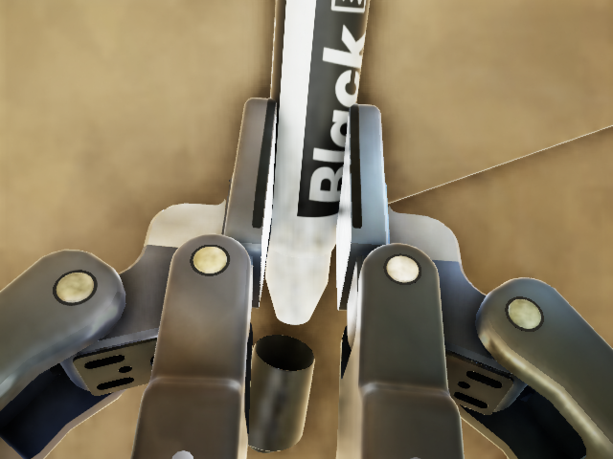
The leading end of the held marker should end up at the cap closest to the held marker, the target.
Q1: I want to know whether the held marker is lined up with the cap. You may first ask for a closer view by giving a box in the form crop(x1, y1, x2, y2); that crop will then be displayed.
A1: crop(150, 99, 510, 459)
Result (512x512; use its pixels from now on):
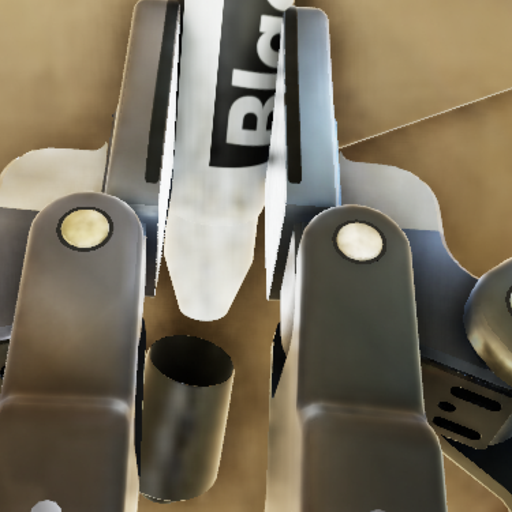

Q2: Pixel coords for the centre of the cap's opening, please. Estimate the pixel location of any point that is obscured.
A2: [191, 360]

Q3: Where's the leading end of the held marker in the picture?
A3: [203, 307]

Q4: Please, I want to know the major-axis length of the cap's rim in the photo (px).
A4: 85

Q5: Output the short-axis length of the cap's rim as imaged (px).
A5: 48

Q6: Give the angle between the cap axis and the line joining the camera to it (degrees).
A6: 56

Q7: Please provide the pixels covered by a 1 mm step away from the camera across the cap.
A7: 3.3

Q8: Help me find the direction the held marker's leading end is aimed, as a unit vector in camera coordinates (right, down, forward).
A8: [-0.09, 0.92, 0.38]

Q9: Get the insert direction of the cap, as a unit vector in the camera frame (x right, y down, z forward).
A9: [-0.22, 0.90, 0.37]

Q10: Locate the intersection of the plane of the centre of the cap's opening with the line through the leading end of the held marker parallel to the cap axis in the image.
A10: [190, 361]

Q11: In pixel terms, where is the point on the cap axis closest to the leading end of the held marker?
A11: [204, 306]

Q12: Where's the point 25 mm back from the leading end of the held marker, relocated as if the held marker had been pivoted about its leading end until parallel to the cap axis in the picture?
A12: [237, 171]

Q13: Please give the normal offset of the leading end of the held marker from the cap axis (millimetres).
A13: 0.4
